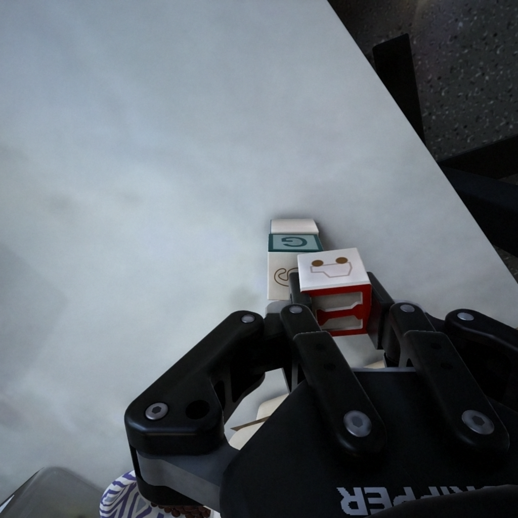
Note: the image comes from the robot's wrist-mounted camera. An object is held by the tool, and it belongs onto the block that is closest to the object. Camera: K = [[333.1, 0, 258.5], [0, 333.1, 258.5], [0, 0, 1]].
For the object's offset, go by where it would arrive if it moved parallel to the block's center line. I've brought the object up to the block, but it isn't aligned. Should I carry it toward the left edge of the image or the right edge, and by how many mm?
The left edge, 18 mm
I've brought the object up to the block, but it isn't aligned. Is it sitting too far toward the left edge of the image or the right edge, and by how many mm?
The right edge, 18 mm
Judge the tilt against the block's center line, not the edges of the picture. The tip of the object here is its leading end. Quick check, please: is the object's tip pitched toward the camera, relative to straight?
Yes
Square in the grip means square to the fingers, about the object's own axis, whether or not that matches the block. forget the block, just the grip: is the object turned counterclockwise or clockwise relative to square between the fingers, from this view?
counterclockwise
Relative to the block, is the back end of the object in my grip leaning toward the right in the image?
No
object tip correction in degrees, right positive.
-3.7
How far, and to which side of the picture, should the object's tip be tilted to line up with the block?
3.7° to the left
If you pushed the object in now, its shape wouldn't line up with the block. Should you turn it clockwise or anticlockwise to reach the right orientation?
Turn it clockwise.
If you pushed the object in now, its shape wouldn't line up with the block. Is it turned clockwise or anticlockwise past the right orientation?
It's turned anticlockwise past it.
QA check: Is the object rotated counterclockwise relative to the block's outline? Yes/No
Yes
